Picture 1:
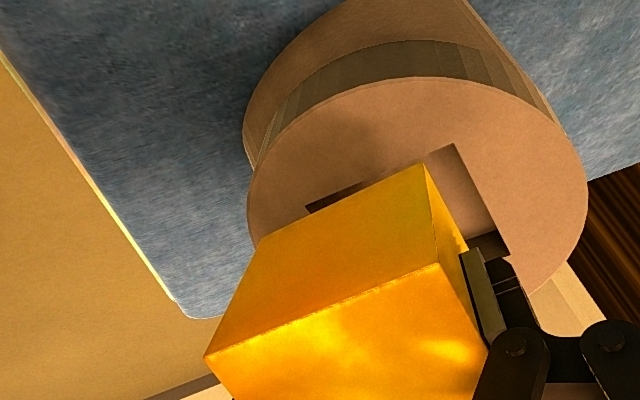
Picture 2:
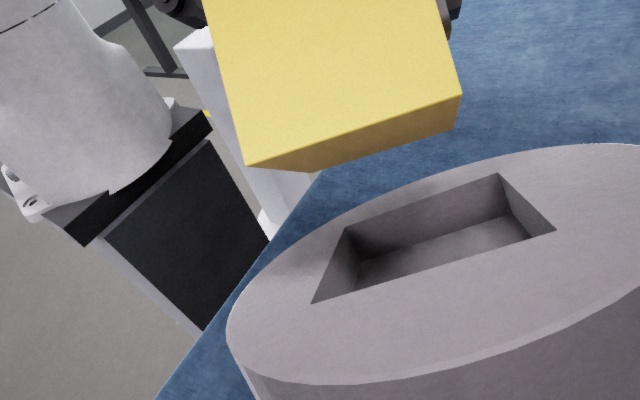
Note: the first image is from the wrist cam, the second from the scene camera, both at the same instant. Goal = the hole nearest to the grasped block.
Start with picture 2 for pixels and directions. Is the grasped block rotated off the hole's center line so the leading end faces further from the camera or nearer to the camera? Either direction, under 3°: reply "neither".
Nearer
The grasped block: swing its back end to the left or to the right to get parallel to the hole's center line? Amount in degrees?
Left, 7°
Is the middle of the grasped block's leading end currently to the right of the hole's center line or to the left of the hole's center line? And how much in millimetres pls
Left, 6.4 mm
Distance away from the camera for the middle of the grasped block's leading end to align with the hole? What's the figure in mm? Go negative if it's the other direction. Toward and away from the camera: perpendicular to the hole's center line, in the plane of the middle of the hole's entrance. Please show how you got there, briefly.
Picture 2: leading end at (365, 145), hole at (418, 228)
Picture 1: leading end at (380, 272), hole at (409, 230)
Let g be the gap along the axis, d the offset away from picture 2's camera, and s the offset to the right in picture 2
s ≈ -6.4 mm
In picture 2 it looks 36.6 mm out along the axis: 0.95 g + 0.32 d + 0.01 s = 36.6
In picture 1 it looks 15.5 mm out along the axis: 0.68 g - 0.64 d - 0.35 s = 15.5
Solving: g = 33.6 mm, d = 14.9 mm
So: -14.9
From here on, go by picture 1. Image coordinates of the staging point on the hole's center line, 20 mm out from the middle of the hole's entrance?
(412, 262)
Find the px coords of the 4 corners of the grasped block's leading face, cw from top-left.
(261, 237), (422, 160), (499, 307), (346, 362)
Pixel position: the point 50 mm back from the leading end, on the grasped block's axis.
(376, 360)
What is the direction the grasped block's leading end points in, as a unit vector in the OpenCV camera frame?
[0.13, -0.41, 0.90]
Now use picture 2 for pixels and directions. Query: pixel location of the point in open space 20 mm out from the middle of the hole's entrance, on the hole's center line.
(397, 177)
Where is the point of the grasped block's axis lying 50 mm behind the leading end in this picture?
(331, 22)
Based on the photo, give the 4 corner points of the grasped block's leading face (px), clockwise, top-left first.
(244, 167), (463, 94), (453, 129), (310, 173)
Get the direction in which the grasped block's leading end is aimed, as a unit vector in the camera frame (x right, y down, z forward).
[0.26, 0.96, -0.04]
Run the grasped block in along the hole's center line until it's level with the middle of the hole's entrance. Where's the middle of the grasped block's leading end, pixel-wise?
(397, 222)
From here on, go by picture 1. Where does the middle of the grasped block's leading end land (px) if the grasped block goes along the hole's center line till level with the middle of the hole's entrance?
(379, 216)
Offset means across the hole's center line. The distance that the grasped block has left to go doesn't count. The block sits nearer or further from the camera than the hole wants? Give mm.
Nearer, 9.5 mm.
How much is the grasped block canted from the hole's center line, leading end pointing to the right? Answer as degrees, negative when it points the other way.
1
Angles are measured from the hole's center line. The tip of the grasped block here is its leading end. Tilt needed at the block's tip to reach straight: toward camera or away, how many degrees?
Toward, 15°
